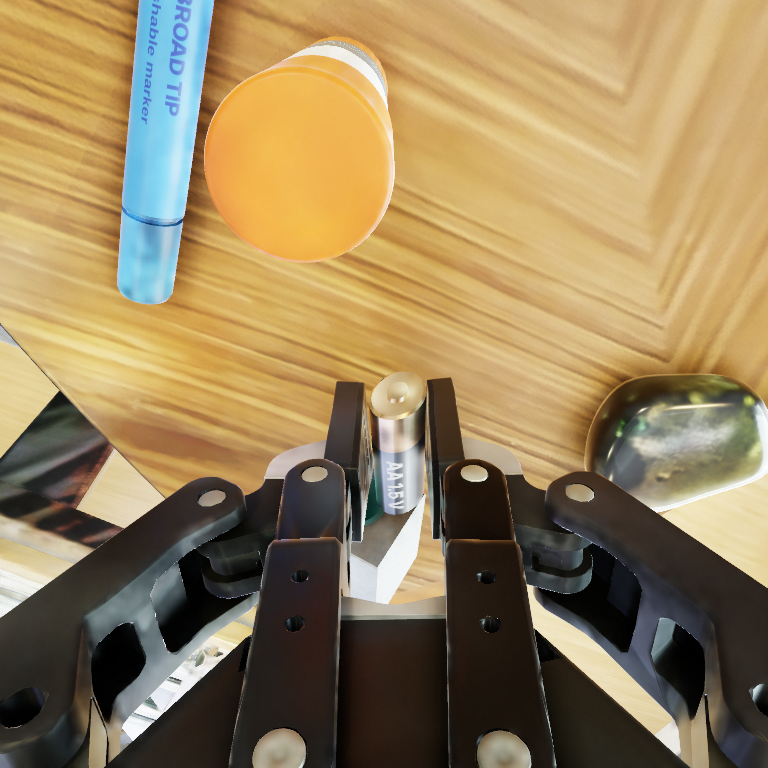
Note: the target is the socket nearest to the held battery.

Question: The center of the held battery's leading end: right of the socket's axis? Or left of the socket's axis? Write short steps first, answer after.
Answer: Leading end at x=399, y=495, socket at x=359, y=501
Gap along the axis ≈ 2.6 mm
Pushed straight in, it lands at x=399, y=500
Its miss has a component of 40.0 px right
Scale that way ≈ 3.3 px/mm
Offset = 40.0 / 3.3 = 12.1 mm
Final answer: Right
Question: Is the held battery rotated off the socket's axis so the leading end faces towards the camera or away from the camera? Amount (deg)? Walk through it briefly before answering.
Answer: Leading end at x=399, y=495
30 mm back along its center line: x=398, y=437
If it were straight, that would be at x=406, y=431
The difference has a component of 6.3 px towards the camera
At about 2.91 px/mm, that's 6.3 / 2.91 = 2.2 mm
Its back end leans asin(2.2 / 30) = 4° that way, so its leading end points away from the camera
Final answer: Away, 4°
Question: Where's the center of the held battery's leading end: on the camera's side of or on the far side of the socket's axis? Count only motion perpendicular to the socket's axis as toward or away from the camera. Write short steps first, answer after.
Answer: Leading end at x=399, y=495, socket at x=359, y=501
Gap along the axis ≈ 2.6 mm
Pushed straight in, it lands at x=399, y=500
Its miss has a component of 3.7 px away from the camera
Scale that way ≈ 2.8 px/mm
Offset = 3.7 / 2.8 = 1.3 mm
Final answer: Far side
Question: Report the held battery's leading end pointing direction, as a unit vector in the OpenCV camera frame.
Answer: [0.03, 0.64, 0.77]
